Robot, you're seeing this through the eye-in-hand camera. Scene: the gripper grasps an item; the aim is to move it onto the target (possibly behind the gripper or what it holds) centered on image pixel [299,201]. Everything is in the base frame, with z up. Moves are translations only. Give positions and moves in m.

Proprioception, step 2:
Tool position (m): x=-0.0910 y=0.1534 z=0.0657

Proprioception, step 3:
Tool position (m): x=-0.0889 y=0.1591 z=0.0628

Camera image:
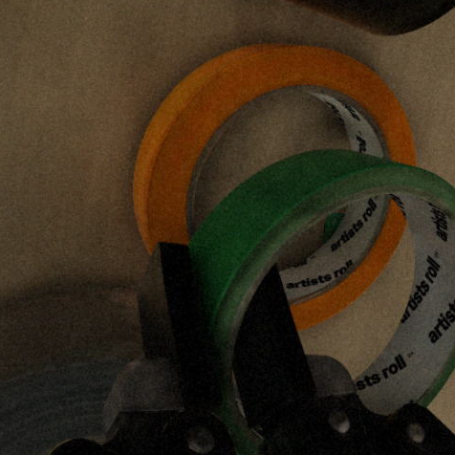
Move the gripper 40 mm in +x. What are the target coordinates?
x=-0.0489 y=0.1591 z=0.0628

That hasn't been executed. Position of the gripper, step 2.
x=-0.0910 y=0.1534 z=0.0657
